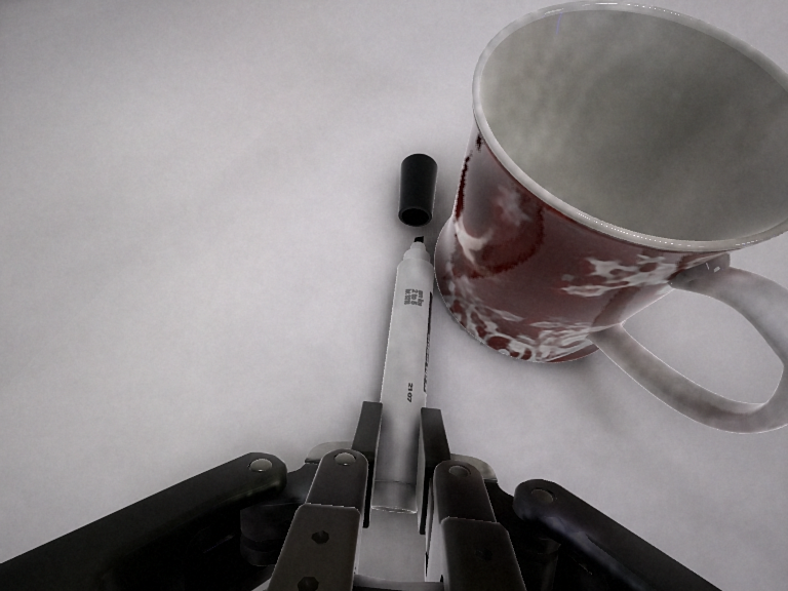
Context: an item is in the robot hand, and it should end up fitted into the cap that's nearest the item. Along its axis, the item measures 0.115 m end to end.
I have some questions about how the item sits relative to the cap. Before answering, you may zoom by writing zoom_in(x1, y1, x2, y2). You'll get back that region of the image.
zoom_in(350, 170, 470, 290)
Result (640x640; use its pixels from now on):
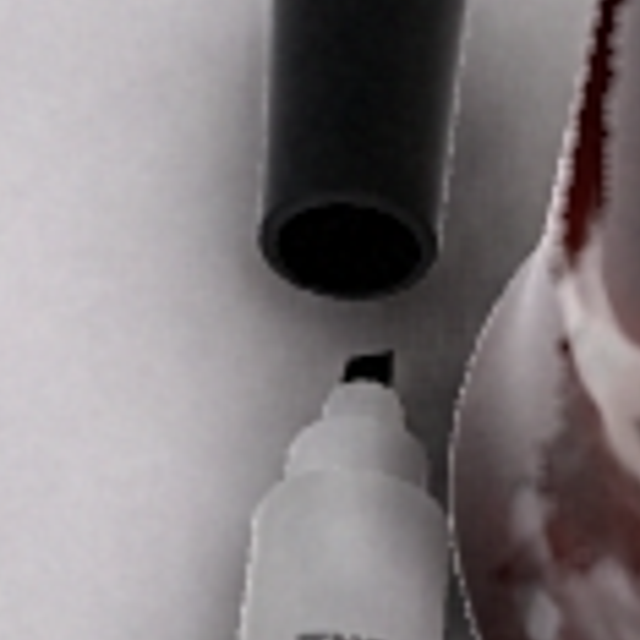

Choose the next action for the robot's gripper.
Swing the item's rear end 7.8° away from the camera, pivoting on its leading end. Shift the item 3.3 mm left. Then guide it straight in.

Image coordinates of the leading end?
(374, 356)

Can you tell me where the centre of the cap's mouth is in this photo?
(347, 248)

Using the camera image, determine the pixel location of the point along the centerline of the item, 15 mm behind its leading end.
(361, 487)

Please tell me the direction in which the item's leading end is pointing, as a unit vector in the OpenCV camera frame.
[0.11, -0.83, 0.54]

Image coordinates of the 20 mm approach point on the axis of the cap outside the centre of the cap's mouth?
(328, 435)

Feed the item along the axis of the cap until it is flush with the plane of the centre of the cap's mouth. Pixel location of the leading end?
(382, 262)

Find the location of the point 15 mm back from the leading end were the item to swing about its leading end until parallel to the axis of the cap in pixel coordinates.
(360, 501)

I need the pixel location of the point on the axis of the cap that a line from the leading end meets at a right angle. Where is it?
(338, 342)

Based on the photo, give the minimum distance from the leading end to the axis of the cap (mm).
3.7
